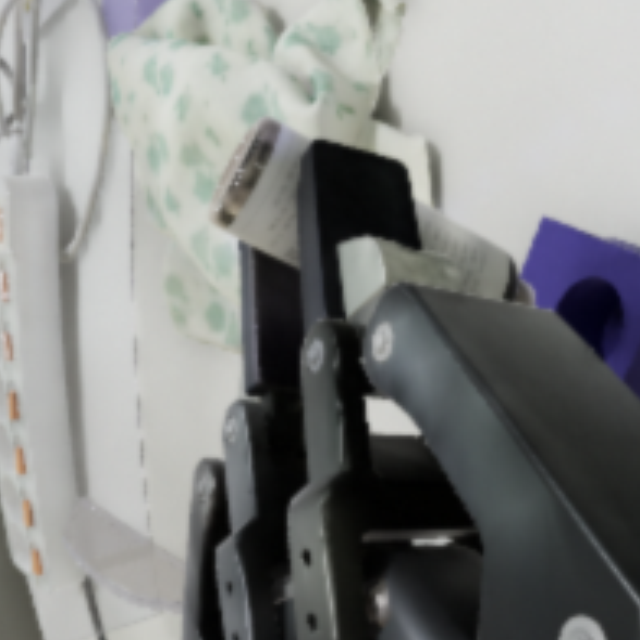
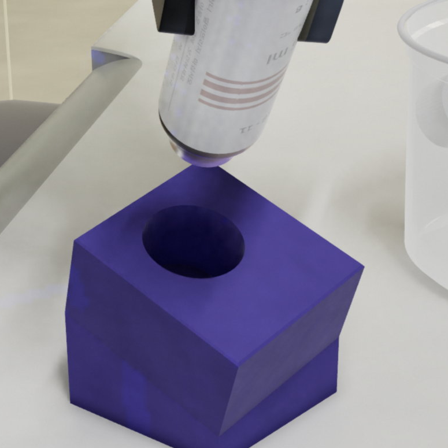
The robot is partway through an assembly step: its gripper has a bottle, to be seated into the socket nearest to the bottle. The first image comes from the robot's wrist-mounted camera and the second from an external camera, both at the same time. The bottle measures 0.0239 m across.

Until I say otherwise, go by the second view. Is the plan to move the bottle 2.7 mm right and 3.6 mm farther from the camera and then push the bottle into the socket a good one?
Not yet. That move goes the wrong way. Tilt the bottle's rear end 3 degrees left and 14 degrees farther from the camera, pivoting on its leading end. Move the bottle 2.7 mm right and 3.6 mm closer to the camera. Then push it straight in.

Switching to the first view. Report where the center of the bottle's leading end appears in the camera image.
(511,314)

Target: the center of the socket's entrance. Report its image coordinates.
(586,323)

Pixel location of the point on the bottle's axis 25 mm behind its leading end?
(422,266)

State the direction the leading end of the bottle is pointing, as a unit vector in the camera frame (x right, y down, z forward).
[0.79, 0.42, 0.44]

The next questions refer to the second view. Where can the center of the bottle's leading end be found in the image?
(203,137)

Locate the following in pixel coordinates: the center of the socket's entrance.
(193,240)

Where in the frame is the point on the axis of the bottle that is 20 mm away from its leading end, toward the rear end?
(221,82)

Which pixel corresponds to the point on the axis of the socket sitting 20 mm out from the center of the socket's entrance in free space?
(207,178)

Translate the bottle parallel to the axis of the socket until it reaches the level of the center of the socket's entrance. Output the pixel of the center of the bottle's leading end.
(184,228)

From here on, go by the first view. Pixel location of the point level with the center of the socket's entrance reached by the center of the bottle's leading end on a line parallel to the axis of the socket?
(594,335)
